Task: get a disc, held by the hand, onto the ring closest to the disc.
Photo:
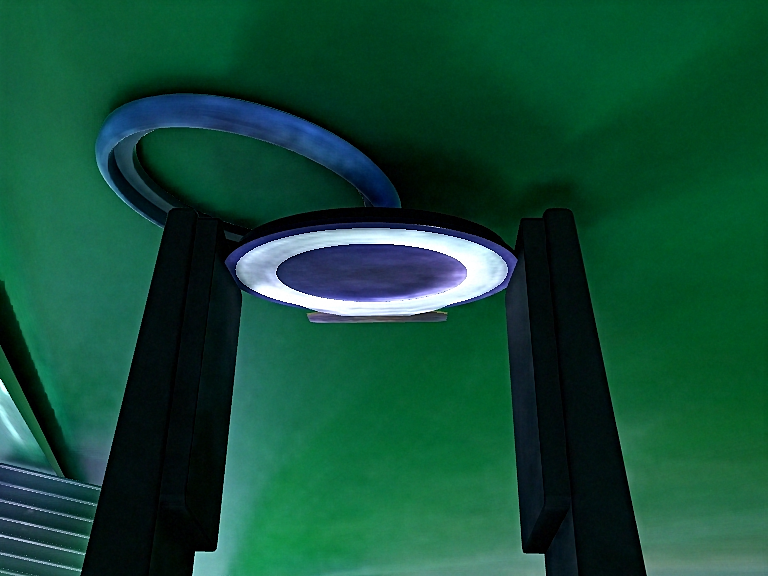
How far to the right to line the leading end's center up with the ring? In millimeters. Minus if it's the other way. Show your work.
Leading end at [373, 271], ring at [245, 205]
Gap along the axis ≈ 7.4 mm
Pushed straight on, it lands at [382, 230]
Its miss has a component of 138.6 px to the right
Scale that way ≈ 6.26 px/mm
Offset = 138.6 / 6.26 = 22.1 mm
Final answer: -22.1
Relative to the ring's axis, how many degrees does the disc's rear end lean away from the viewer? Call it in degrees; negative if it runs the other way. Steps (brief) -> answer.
Leading end at [373, 271]
10 mm back along its center line: [373, 333]
If it were straight, that would be at [360, 331]
The difference has a component of 1.2 px away from the viewer
At about 2.17 px/mm, that's 1.2 / 2.17 = 0.6 mm
Its rear end leans asin(0.6 / 10) = 3° that way, so its leading end points toward the viewer
Final answer: 3
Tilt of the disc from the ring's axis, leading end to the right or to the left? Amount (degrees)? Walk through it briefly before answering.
Leading end at [373, 271]
10 mm back along its center line: [373, 333]
If it were straight, that would be at [360, 331]
The difference has a component of 13.5 px to the right
At about 6.51 px/mm, that's 13.5 / 6.51 = 2.1 mm
Its rear end leans asin(2.1 / 10) = 12° that way, so its leading end points to the left
Final answer: Left, 12 deg
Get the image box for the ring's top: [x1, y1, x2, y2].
[95, 119, 395, 271]
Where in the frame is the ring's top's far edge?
[241, 261]
